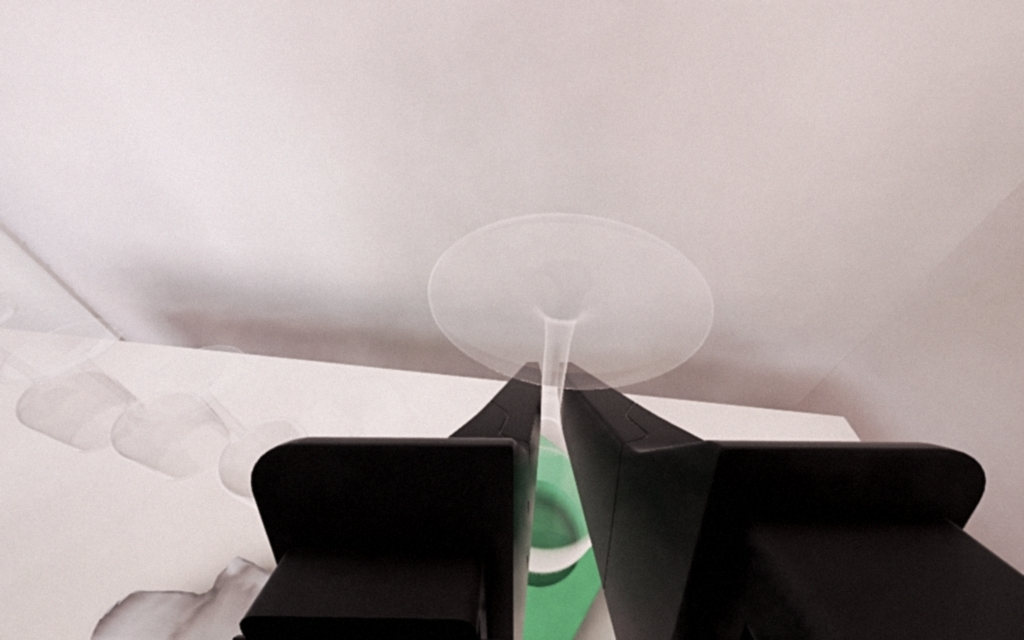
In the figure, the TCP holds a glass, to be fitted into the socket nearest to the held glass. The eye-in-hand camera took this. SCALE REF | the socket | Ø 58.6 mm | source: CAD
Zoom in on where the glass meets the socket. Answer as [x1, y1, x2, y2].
[230, 130, 740, 640]
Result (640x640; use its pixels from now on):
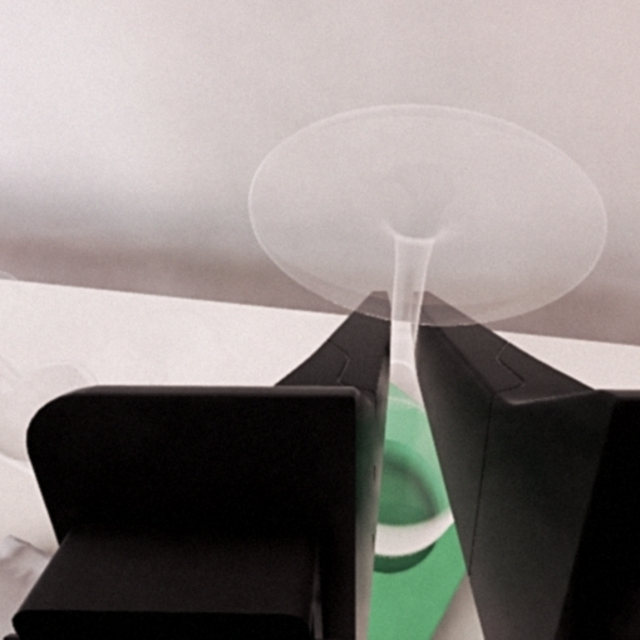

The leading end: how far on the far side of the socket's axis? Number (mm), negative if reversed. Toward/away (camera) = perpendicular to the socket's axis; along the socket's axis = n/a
-9.6

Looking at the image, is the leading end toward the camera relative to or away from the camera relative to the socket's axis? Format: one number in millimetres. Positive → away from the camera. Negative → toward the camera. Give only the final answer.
-9.6

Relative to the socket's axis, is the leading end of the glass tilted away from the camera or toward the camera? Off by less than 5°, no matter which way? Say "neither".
neither
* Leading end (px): (387,469)
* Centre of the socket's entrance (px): (384,499)
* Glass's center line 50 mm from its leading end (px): (395,409)
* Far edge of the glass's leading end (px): (396,401)
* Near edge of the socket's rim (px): (375,571)
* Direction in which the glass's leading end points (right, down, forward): [0.01, 0.73, 0.68]
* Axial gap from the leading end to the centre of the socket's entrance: 66.5 mm
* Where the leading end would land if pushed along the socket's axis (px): (380,520)
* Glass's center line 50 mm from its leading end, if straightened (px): (395,406)
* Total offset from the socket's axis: 9.6 mm
